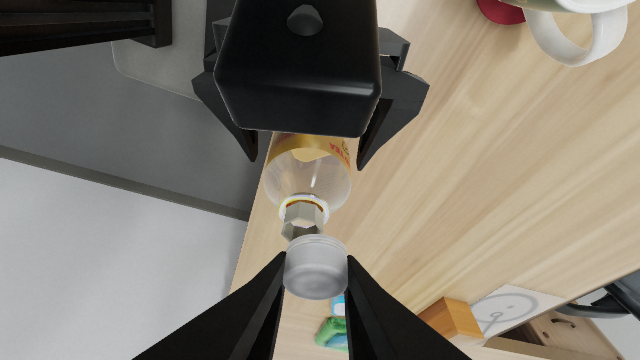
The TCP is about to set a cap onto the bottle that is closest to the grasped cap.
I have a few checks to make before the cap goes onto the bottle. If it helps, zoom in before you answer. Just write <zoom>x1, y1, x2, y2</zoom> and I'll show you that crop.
<zoom>280, 190, 410, 320</zoom>
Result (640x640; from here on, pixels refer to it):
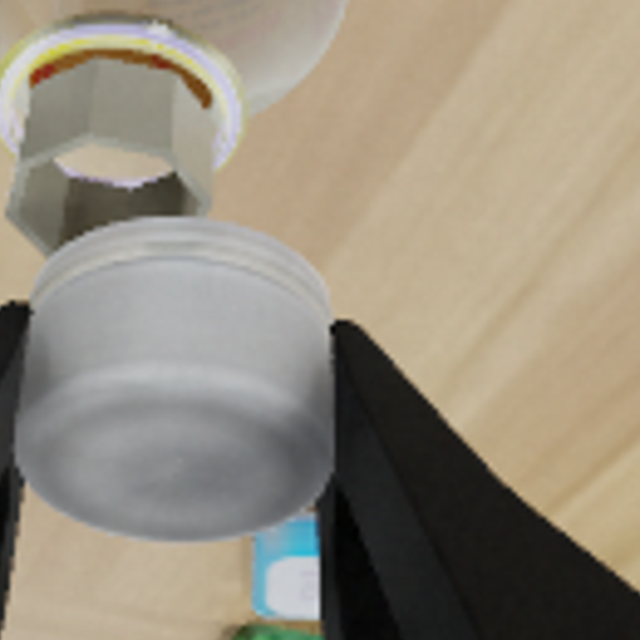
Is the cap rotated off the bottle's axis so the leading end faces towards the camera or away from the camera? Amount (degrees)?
1 degree towards
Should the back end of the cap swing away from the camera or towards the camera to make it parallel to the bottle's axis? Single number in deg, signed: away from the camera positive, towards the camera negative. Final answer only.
-1
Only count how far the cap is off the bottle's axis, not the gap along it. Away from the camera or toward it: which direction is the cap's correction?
Away from the camera.
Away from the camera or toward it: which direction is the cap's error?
Toward the camera.
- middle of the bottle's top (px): [108, 208]
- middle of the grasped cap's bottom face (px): [180, 314]
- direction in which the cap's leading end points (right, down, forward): [0.03, -0.60, 0.80]
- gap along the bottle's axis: 16.8 mm
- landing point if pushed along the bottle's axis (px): [185, 185]
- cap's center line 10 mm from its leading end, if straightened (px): [177, 407]
